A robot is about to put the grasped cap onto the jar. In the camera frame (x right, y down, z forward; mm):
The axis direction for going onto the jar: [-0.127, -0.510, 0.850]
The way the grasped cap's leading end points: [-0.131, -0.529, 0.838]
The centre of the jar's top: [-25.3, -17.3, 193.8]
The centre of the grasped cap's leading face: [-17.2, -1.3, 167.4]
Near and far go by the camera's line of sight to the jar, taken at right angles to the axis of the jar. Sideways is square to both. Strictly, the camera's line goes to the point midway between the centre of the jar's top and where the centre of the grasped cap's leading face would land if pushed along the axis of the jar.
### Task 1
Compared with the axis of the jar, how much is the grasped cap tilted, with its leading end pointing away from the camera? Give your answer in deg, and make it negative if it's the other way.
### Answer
-1
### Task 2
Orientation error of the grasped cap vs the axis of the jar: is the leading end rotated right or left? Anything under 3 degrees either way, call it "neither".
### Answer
neither
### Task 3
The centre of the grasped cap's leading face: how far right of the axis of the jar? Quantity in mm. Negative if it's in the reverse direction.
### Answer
4.1
